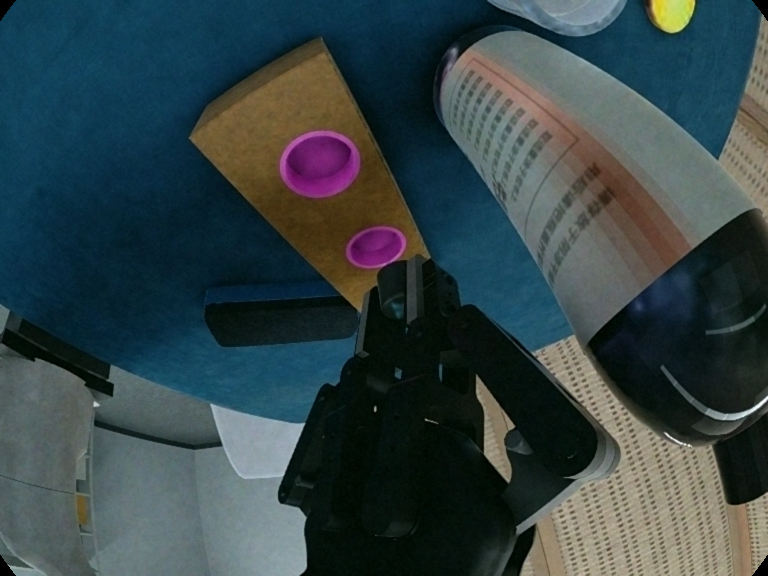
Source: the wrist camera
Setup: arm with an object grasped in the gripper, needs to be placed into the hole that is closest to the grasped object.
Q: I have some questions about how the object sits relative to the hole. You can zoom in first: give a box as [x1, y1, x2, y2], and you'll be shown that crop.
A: [320, 180, 460, 320]
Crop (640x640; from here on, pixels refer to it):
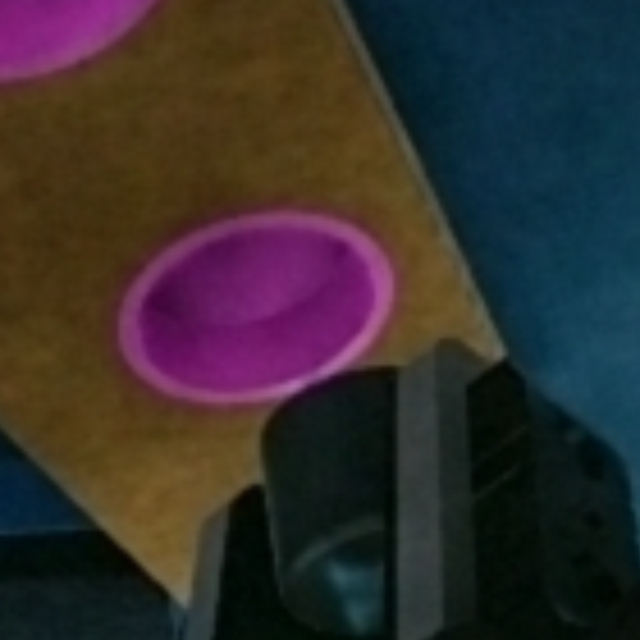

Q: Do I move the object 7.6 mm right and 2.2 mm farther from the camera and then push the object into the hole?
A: No. That move goes the wrong way. Tilt the object's rear end 5° right, pivoting on its leading end. Move the object 7.6 mm left and 2.2 mm farther from the camera. Then push it straight in.

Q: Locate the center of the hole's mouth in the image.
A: (257, 313)

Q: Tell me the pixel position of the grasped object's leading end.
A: (365, 434)

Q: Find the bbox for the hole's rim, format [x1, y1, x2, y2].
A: [137, 227, 374, 391]

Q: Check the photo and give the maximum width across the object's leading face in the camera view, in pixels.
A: 216

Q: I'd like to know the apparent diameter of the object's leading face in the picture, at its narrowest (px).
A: 127

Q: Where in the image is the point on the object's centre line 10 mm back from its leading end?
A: (381, 514)

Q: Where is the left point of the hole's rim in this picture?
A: (141, 348)

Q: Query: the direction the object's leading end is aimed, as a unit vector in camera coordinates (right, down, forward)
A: [-0.13, -0.82, 0.56]

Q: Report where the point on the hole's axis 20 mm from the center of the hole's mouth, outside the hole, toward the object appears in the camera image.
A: (295, 453)

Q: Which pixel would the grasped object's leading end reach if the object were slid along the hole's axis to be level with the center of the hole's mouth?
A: (318, 282)
